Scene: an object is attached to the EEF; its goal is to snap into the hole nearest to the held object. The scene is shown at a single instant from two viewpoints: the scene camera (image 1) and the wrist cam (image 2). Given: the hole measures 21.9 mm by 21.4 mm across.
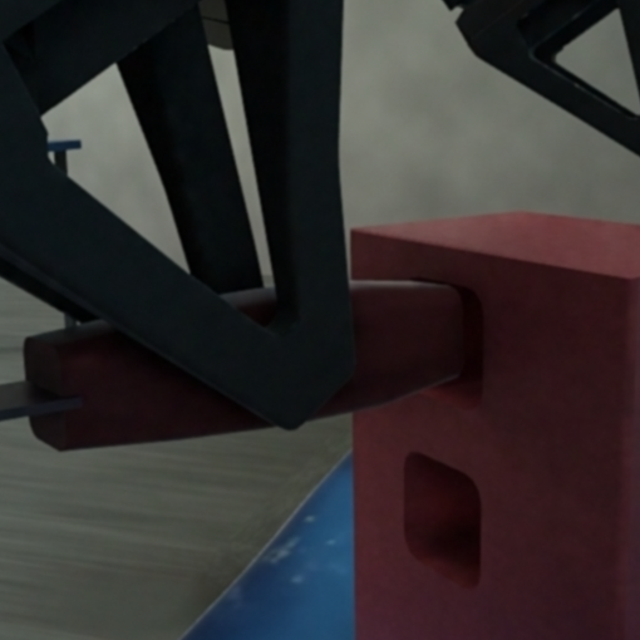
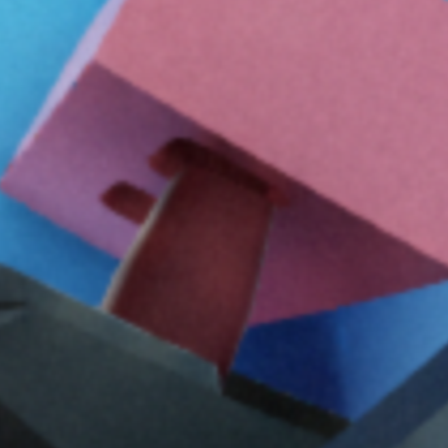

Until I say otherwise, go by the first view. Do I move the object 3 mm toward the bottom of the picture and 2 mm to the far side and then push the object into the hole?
Not yet. Swing the object's tail end 3° to the far side, pivoting on its leading end. Turn it 4° clockwise, as seen from its tail end. Then make that move, and push it straight in.

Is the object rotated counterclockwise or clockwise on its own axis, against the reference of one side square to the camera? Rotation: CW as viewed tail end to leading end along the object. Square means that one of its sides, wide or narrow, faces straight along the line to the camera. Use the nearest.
Clockwise
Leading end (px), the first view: (430, 328)
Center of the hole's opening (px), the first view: (441, 341)
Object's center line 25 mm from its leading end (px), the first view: (310, 348)
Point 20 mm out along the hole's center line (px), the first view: (345, 358)
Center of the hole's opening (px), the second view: (216, 181)
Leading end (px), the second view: (220, 196)
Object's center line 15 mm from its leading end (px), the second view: (186, 280)
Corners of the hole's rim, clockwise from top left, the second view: (140, 163), (181, 131), (299, 200), (246, 224)
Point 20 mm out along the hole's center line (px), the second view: (165, 288)
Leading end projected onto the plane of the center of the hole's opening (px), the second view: (227, 180)
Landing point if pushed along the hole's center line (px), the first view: (444, 326)
